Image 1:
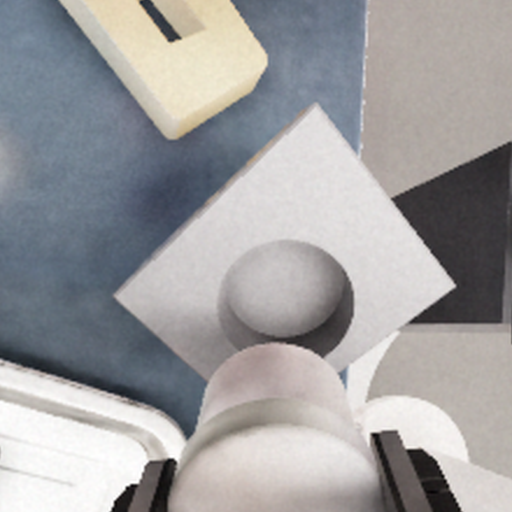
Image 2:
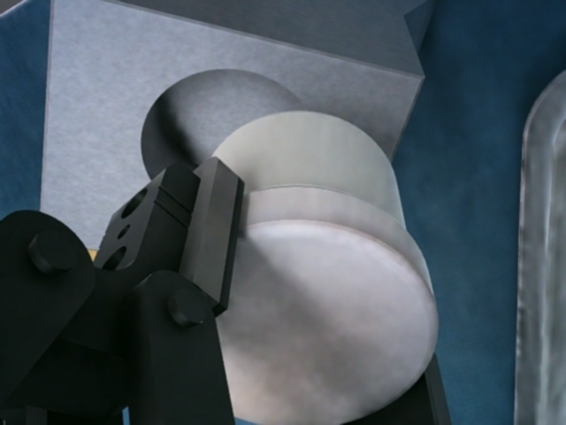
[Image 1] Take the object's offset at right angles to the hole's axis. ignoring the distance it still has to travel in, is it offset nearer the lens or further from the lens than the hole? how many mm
further from the lens, 20.9 mm
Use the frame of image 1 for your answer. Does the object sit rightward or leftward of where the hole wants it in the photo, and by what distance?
Leftward, 5.2 mm
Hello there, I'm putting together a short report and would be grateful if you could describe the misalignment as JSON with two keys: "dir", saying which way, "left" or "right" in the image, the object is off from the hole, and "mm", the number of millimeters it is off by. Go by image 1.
{"dir": "left", "mm": 5.2}
